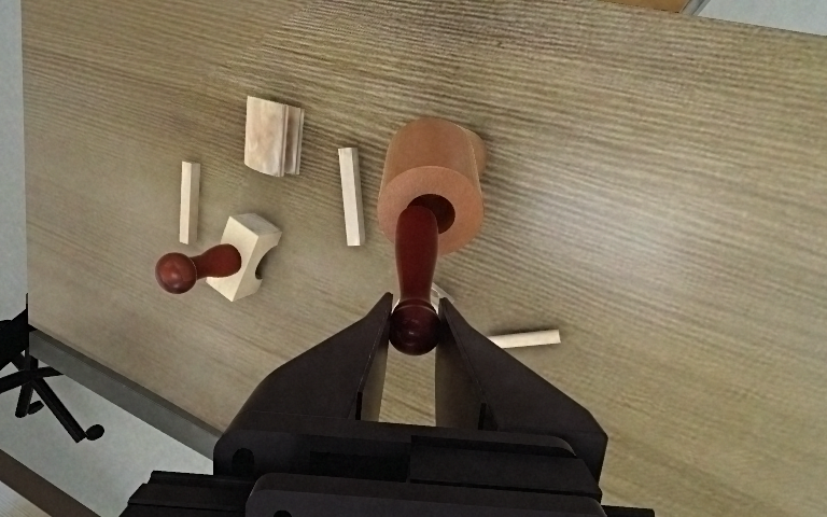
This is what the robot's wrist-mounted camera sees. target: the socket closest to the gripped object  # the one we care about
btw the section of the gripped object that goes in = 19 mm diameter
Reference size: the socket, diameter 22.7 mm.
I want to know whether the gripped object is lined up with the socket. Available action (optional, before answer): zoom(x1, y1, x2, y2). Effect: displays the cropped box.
zoom(350, 140, 530, 320)
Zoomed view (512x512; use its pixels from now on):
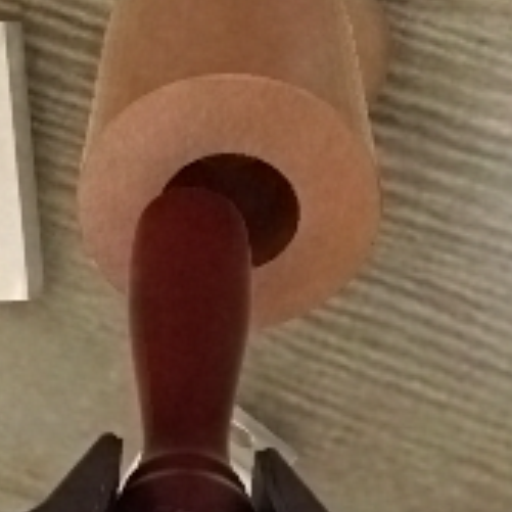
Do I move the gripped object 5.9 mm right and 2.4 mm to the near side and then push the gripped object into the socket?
Yes. It's already straight, so go ahead.
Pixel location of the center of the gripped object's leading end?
[191, 231]
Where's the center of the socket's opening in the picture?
[228, 215]
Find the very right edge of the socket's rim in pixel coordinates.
[299, 216]
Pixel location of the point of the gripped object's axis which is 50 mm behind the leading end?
[183, 456]
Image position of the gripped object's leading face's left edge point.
[135, 230]
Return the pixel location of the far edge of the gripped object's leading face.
[190, 276]
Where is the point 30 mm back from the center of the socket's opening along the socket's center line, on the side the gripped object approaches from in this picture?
[228, 334]
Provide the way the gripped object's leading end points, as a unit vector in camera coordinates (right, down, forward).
[0.03, -0.64, 0.77]
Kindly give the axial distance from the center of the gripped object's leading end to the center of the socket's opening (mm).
1.4 mm
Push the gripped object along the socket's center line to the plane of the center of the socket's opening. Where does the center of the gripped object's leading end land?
[191, 226]
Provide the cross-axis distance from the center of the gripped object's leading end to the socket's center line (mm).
6.3 mm
